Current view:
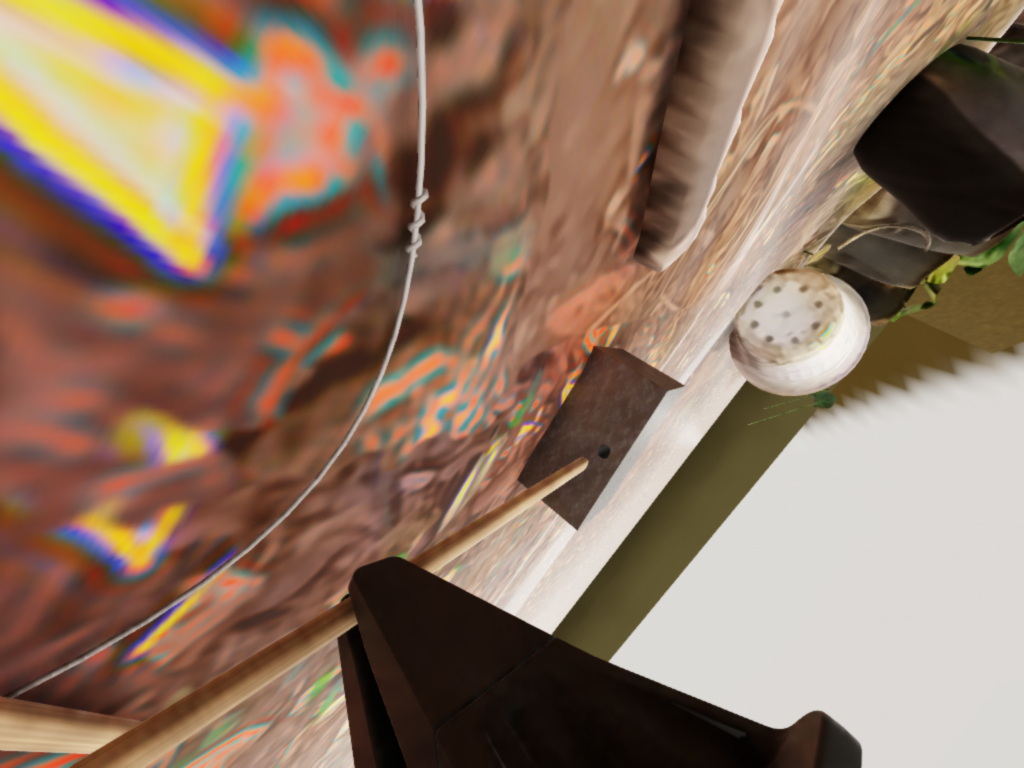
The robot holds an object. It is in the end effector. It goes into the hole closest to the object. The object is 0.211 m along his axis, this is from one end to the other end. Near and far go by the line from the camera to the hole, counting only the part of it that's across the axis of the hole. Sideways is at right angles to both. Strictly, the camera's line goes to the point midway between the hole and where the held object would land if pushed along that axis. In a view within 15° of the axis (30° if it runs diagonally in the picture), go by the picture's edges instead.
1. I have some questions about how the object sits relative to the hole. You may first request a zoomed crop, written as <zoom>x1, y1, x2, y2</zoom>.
<zoom>530, 410, 630, 510</zoom>
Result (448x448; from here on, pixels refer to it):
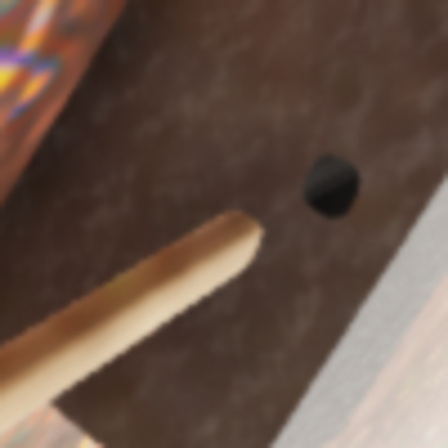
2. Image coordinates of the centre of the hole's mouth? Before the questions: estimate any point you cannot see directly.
(331, 186)
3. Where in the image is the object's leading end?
(240, 236)
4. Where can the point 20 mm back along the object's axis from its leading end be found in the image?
(150, 294)
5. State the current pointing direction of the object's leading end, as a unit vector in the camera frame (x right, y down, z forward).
[0.52, -0.09, 0.85]
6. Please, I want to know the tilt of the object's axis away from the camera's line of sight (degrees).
27
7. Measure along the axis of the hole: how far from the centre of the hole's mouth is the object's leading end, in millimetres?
9.9 mm
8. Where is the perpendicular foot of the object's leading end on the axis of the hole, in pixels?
(295, 205)
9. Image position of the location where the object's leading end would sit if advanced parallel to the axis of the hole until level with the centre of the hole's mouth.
(279, 215)
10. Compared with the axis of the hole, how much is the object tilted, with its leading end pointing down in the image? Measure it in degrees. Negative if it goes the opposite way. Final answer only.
-2
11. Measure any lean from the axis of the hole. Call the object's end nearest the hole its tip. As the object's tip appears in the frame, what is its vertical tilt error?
Tip tilted up
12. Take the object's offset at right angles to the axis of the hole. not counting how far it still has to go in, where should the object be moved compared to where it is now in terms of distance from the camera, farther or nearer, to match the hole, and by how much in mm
nearer, 6.3 mm
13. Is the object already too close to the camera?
No
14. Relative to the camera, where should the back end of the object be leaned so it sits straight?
Toward the camera
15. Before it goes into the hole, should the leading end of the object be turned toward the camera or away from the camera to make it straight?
away
